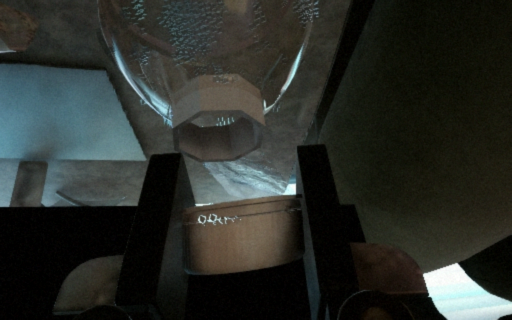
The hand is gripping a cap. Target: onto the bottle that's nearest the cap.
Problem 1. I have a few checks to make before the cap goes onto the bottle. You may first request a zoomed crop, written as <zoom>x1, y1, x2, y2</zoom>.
<zoom>70, 30, 360, 320</zoom>
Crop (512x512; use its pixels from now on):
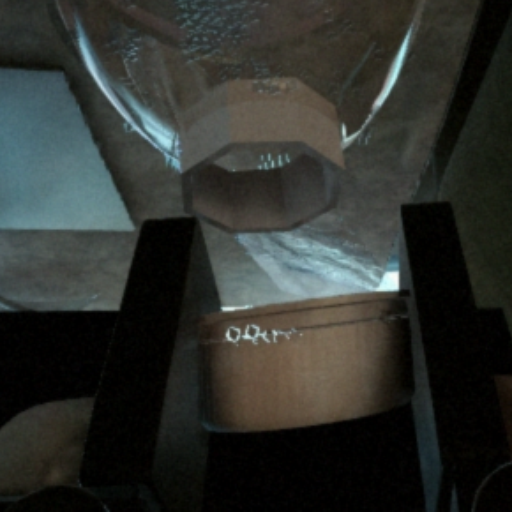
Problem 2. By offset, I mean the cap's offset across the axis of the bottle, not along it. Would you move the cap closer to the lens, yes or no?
No
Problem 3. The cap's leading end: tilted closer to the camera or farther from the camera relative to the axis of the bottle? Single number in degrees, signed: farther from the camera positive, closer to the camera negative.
-24
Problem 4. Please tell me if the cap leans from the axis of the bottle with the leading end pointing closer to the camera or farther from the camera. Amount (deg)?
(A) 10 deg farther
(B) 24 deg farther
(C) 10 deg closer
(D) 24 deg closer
D
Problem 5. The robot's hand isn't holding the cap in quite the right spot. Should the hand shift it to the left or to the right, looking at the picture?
It should shift it to the left.
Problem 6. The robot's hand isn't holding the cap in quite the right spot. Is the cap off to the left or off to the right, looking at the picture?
It's off to the right.
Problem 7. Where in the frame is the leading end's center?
(301, 302)
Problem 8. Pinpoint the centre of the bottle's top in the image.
(262, 191)
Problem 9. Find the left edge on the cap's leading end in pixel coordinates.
(185, 316)
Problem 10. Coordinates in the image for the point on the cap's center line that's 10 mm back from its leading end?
(310, 378)
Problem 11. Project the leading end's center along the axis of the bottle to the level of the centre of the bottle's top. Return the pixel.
(288, 186)
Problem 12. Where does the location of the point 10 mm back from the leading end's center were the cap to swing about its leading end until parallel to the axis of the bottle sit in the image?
(309, 374)
